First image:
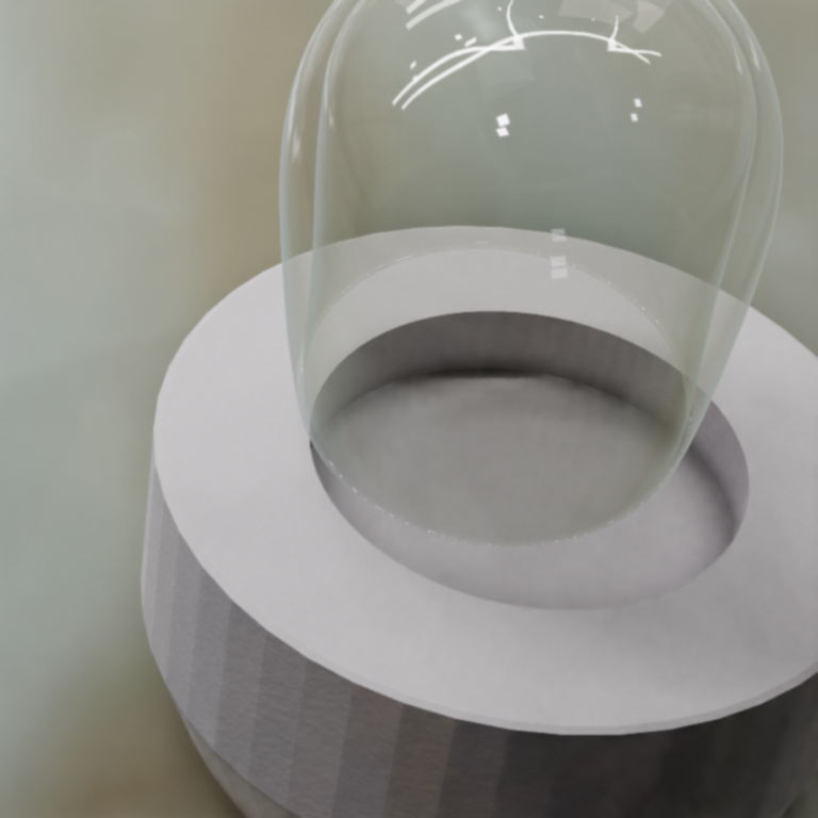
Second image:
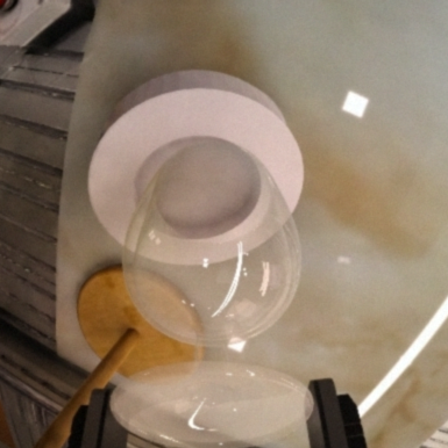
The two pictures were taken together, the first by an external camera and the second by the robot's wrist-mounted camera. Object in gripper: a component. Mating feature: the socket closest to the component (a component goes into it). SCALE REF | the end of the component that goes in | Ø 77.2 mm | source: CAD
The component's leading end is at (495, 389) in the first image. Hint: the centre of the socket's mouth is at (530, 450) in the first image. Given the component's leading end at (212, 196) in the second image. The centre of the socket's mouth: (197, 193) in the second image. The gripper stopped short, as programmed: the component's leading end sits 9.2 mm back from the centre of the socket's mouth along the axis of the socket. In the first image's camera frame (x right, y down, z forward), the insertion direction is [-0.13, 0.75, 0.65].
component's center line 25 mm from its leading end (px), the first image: (509, 297)
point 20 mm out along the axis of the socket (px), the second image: (199, 213)
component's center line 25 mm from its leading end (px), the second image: (212, 218)
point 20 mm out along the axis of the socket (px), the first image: (547, 368)
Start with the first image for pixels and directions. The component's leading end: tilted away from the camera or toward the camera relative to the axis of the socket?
away
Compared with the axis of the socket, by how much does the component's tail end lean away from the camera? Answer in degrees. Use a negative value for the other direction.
-10
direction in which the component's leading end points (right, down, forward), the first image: [-0.07, 0.64, 0.76]
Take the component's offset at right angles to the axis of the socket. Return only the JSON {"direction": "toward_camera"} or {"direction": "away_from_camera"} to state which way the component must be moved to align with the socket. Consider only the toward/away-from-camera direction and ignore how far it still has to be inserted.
{"direction": "toward_camera"}
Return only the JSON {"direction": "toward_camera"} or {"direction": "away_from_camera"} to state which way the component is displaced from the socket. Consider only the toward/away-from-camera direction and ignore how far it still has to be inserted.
{"direction": "away_from_camera"}
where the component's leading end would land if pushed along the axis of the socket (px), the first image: (487, 427)
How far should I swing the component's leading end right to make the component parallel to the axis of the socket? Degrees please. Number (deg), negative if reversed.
-1
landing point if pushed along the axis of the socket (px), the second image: (211, 187)
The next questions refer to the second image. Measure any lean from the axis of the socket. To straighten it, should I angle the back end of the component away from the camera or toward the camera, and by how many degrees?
Away from the camera, 8 degrees
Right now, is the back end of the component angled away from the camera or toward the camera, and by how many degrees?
Toward the camera, 8 degrees
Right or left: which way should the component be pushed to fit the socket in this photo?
It should be pushed to the left.
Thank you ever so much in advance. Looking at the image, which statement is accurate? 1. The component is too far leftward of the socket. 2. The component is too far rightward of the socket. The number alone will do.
2
